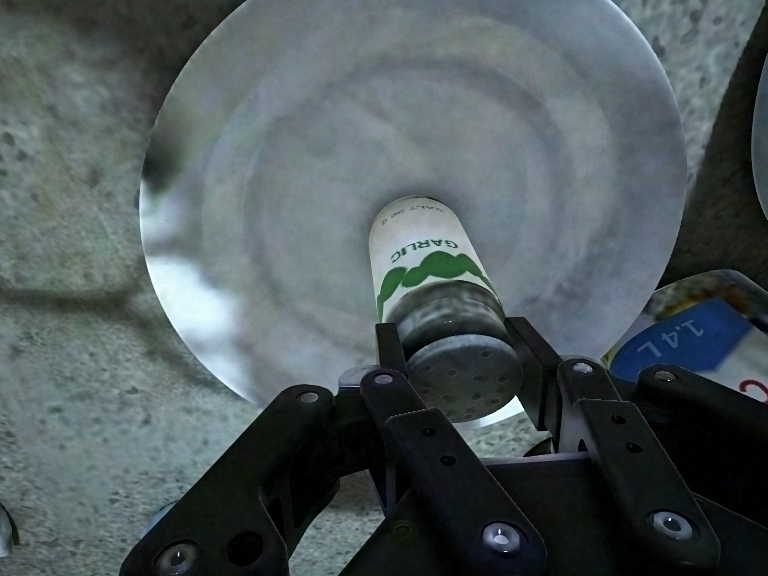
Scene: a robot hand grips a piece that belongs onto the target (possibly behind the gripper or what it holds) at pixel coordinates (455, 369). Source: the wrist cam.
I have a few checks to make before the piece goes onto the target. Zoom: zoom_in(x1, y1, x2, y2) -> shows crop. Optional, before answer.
zoom_in(330, 280, 580, 530)
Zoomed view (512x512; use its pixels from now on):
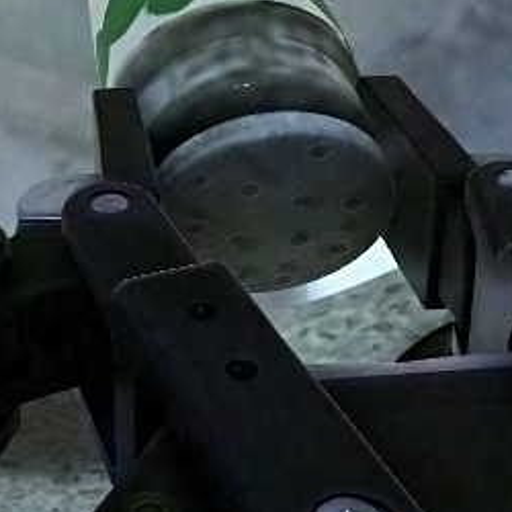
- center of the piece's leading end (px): (264, 195)
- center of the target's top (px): (256, 183)
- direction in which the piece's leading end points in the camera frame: [-0.08, -0.65, 0.76]
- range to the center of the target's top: 16.5 cm
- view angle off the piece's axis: 52.4°
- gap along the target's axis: 5.1 mm
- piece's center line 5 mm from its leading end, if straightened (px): (271, 218)
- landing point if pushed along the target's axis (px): (257, 173)
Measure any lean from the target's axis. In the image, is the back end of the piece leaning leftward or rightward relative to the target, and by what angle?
Leftward, 2.5°
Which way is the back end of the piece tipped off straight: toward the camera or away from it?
The back end is tipped away from the camera.
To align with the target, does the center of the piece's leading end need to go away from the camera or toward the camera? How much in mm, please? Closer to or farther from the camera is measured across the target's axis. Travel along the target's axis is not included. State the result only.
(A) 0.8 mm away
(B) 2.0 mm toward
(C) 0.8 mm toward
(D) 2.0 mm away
D
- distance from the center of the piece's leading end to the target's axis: 2.1 mm
